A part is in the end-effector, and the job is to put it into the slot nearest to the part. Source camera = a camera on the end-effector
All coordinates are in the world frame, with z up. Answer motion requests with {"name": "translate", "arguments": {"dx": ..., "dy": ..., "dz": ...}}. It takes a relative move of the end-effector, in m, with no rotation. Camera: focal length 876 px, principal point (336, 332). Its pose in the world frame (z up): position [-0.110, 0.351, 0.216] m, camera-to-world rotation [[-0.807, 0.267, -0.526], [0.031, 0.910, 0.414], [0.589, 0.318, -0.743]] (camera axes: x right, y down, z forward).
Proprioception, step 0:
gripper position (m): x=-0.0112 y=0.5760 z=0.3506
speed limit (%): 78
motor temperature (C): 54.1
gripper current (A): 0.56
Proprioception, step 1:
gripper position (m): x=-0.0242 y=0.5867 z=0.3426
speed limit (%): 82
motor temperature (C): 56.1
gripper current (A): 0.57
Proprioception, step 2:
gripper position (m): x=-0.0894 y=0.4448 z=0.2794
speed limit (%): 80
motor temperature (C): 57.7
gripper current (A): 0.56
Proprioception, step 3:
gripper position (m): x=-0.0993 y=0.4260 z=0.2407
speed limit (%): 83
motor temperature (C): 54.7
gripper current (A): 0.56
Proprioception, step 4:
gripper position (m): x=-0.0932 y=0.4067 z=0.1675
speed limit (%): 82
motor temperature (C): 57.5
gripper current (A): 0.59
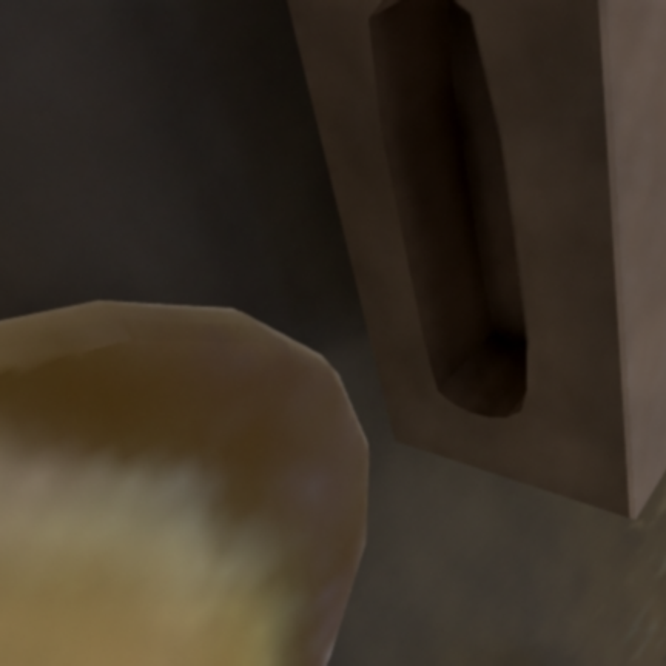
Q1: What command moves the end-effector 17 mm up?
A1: {"name": "translate", "arguments": {"dx": 0.0000, "dy": 0.0000, "dz": 0.0170}}

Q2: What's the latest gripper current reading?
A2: 0.59 A

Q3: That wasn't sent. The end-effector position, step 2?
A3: x=-0.0894 y=0.4448 z=0.2794
